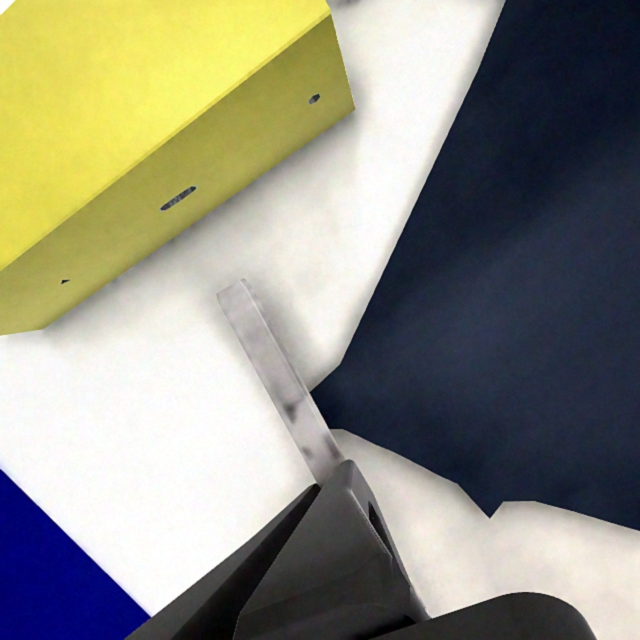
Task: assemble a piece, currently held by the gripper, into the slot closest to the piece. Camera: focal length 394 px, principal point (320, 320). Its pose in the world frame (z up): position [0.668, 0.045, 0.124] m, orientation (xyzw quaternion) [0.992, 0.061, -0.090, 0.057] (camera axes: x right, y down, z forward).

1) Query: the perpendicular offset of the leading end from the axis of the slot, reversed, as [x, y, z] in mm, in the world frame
[-1.1, -0.9, -2.8]
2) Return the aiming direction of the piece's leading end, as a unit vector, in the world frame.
[-0.57, 0.82, 0.04]
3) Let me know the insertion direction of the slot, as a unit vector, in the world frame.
[-0.60, 0.80, 0.00]
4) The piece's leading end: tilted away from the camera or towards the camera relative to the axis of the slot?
towards
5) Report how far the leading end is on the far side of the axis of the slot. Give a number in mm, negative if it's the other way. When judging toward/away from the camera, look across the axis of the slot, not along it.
-3
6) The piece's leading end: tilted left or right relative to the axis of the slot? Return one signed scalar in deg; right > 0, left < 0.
1
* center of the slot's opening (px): (178, 198)
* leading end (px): (230, 286)
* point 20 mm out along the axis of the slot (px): (211, 255)
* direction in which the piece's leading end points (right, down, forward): [-0.47, -0.88, -0.04]
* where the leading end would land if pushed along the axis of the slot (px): (176, 194)
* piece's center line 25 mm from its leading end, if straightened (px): (272, 359)
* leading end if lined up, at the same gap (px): (230, 288)
